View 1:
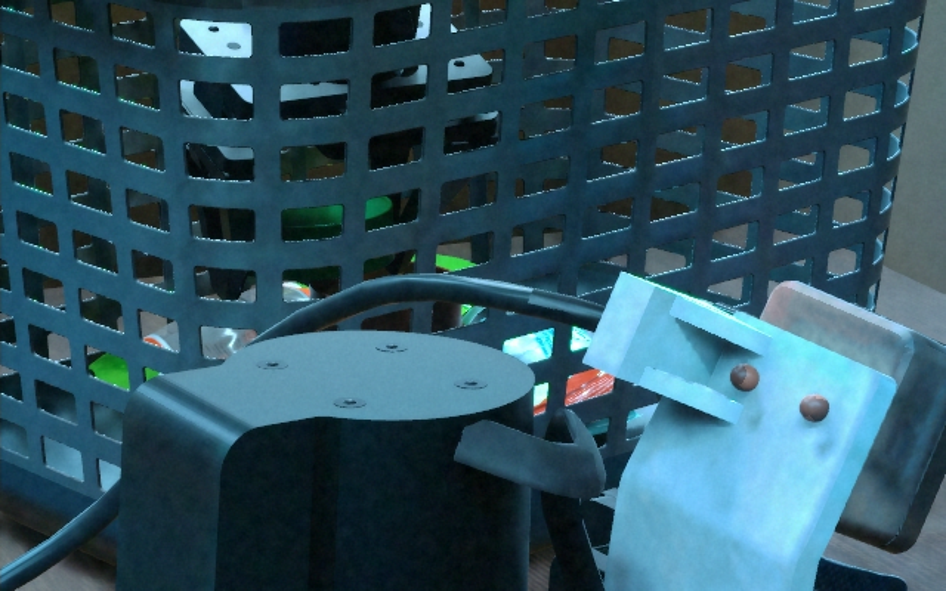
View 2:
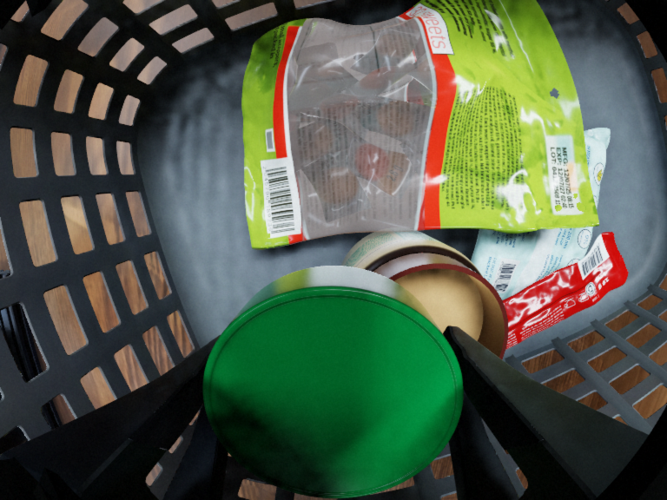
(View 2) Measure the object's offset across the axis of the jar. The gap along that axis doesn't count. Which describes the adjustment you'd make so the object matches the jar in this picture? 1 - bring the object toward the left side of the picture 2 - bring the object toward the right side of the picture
2
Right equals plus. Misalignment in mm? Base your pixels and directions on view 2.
-31.7 mm
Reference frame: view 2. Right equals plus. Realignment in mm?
31.7 mm
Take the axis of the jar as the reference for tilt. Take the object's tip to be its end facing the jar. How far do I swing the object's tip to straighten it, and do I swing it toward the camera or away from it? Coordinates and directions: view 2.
1.7°, toward the camera
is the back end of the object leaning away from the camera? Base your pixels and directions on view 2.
no
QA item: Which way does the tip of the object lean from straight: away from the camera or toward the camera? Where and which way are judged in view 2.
The tip leans 1.7° away from the camera.
